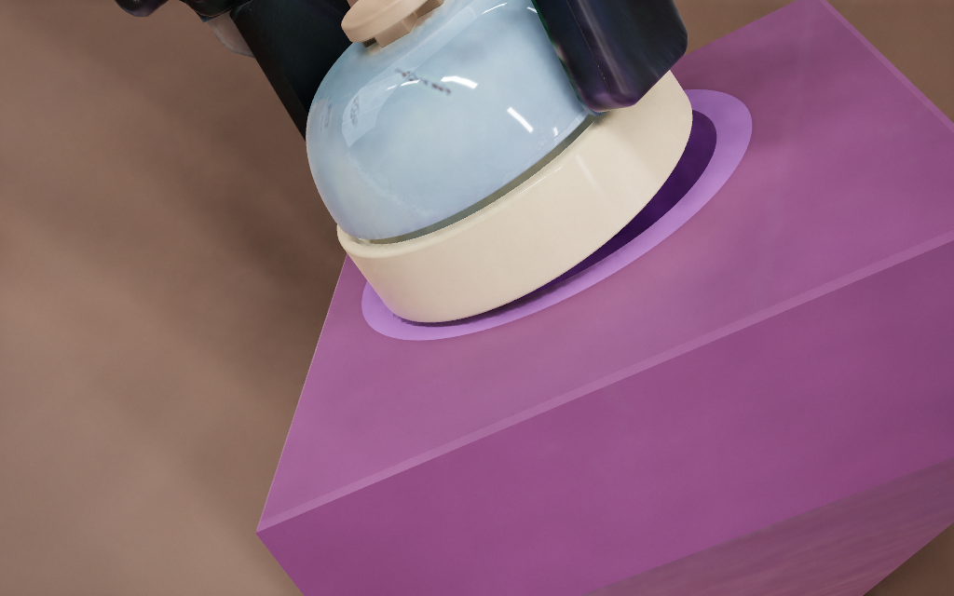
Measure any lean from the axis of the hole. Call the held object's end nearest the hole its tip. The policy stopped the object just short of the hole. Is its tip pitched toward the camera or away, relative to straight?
Its tip is pitched away from the camera.
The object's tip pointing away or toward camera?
away
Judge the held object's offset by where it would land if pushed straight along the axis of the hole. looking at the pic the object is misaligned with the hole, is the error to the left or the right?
to the left
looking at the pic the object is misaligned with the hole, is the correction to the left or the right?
to the right
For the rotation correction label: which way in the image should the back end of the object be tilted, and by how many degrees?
Right, 6°
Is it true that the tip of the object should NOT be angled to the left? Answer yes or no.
no
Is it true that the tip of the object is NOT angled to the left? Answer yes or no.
yes
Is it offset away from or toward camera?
Toward
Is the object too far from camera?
No
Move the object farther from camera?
Yes
